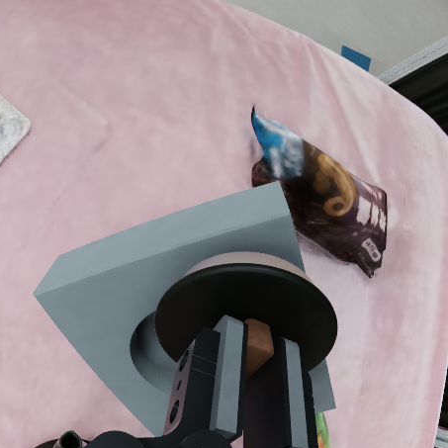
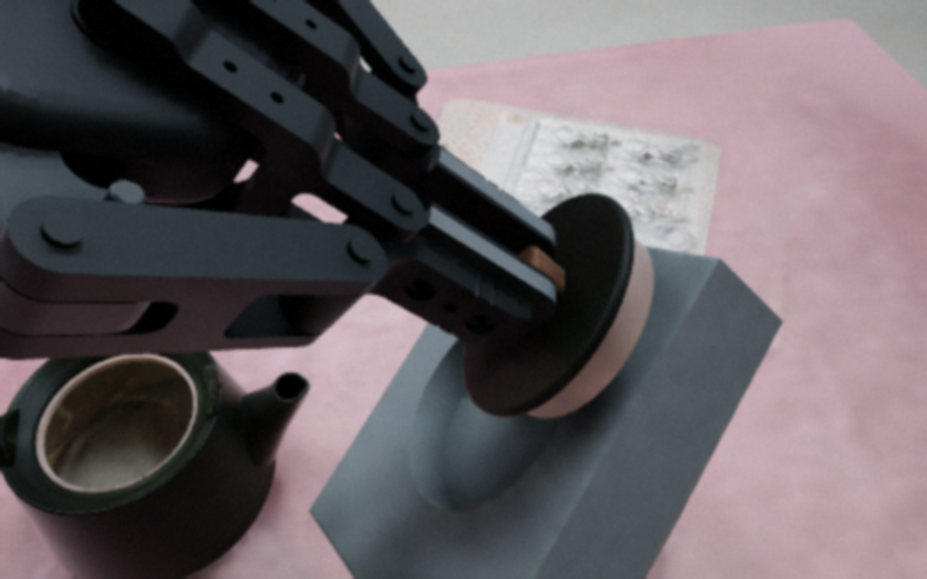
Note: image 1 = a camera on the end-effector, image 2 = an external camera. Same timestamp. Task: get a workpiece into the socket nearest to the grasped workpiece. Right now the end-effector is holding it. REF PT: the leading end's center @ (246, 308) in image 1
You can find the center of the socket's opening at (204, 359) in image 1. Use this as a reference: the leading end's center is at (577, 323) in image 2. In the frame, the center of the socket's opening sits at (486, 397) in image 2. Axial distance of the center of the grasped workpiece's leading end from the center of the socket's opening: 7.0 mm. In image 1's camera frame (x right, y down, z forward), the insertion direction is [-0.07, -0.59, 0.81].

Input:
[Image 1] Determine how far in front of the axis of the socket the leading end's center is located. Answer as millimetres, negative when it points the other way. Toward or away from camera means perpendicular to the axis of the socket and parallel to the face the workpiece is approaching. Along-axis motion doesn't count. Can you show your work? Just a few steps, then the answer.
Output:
Image 1: leading end at (246, 308), socket at (204, 359)
Image 2: leading end at (577, 323), socket at (486, 397)
Let g be the gap along the axis, d the offset away from image 1's camera, and s the offset to the right in image 1
s ≈ 16.3 mm
In image 1 it looks -18.7 mm out along the axis: 0.75 g + 0.66 d - 0.05 s = -18.7
In image 2 it looks -27.8 mm across the axis (down is positive): 0.95 d + 0.32 s = -27.8
Solving: g = 6.7 mm, d = -34.8 mm
=> 34.8

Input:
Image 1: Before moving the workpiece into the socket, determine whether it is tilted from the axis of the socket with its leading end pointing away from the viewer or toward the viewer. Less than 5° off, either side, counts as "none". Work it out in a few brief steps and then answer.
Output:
If it were straight, the workpiece would be seen about 40° from end-on
It's seen about 47° from end-on
Its tail end leans 47 - 40 = 7° away from the viewer, so its leading end points toward the viewer
=> Toward

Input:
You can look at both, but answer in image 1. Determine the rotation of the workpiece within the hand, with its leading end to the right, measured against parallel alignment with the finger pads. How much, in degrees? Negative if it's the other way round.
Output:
0

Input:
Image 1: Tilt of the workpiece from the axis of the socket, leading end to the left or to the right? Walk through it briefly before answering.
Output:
Leading end at (246, 308)
10 mm back along its center line: (245, 330)
If it were straight, that would be at (248, 328)
The difference has a component of 2.2 px to the left
At about 3.01 px/mm, that's 2.2 / 3.01 = 0.7 mm
Its tail end leans asin(0.7 / 10) = 4° that way, so its leading end points to the right
=> Right
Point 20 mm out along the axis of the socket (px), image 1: (202, 396)
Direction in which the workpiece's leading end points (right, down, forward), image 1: [0.02, -0.68, 0.74]
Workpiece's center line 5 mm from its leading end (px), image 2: (563, 315)
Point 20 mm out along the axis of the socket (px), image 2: (435, 364)
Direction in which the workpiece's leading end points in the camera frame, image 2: [0.80, 0.46, 0.39]
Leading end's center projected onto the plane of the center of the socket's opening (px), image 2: (595, 337)
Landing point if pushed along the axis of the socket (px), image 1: (246, 296)

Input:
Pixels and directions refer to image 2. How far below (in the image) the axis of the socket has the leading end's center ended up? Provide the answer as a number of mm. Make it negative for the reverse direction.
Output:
-30.1

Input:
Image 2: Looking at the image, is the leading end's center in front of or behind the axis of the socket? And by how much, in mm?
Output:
24.2 mm in front

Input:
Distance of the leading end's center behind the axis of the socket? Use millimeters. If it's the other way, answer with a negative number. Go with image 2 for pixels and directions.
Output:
-24.2
